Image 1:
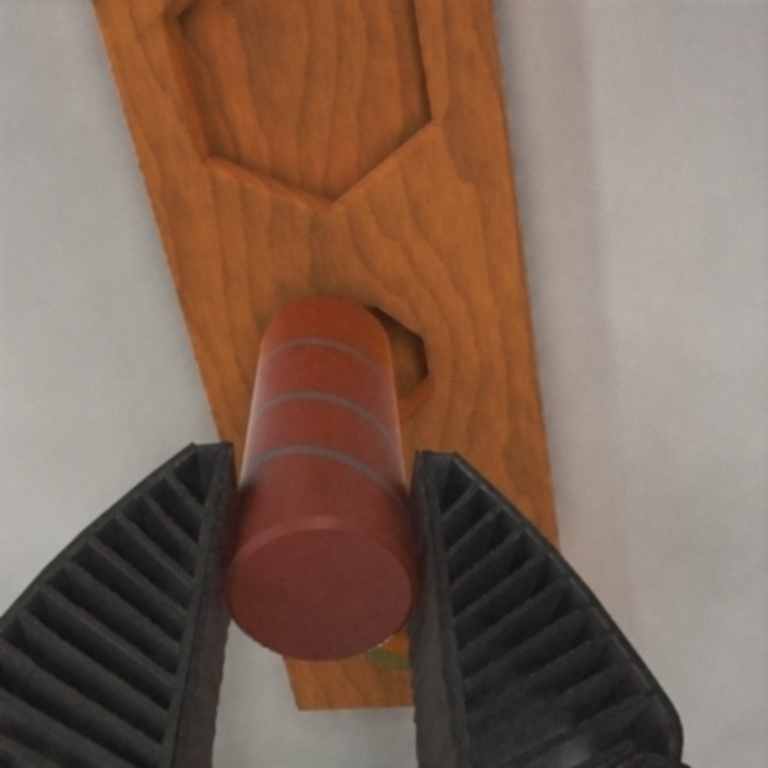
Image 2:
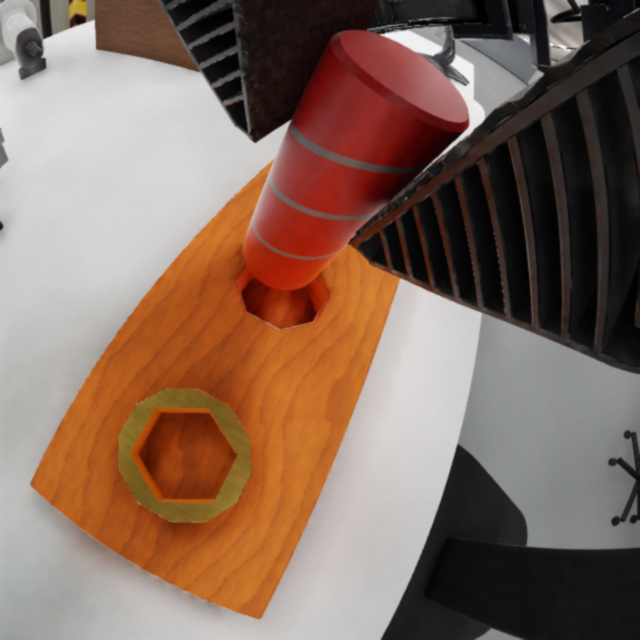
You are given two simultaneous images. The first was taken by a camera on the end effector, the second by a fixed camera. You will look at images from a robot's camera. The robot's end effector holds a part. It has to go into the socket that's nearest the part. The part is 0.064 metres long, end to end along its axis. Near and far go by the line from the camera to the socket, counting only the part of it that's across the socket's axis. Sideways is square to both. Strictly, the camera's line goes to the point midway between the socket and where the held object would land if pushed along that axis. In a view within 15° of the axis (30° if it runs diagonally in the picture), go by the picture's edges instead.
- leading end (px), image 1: (325, 353)
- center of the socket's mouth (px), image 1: (362, 373)
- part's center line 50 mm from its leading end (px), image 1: (322, 525)
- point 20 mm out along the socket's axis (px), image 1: (344, 421)
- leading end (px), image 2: (282, 253)
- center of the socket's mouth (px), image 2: (284, 285)
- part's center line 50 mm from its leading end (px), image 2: (364, 129)
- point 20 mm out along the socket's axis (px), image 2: (299, 242)
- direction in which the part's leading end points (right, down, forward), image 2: [-0.37, 0.25, 0.89]
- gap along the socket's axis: 4.4 mm
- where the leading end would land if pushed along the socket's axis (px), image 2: (279, 262)
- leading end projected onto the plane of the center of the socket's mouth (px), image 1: (330, 344)
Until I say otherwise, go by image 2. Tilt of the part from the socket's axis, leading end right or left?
left
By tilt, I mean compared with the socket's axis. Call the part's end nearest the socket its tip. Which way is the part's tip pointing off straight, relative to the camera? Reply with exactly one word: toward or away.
away
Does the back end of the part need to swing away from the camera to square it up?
Yes
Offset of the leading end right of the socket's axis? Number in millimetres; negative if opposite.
-3.5
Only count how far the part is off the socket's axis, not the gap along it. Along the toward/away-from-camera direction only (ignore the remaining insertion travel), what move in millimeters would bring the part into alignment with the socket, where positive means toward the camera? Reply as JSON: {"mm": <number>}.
{"mm": 7.7}
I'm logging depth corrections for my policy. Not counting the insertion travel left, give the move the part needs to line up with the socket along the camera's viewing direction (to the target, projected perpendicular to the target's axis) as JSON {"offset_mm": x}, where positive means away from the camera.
{"offset_mm": -7.7}
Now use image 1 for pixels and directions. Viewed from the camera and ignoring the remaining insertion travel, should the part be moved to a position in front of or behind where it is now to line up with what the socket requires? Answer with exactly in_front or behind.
behind
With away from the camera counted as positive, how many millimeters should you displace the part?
2.9 mm
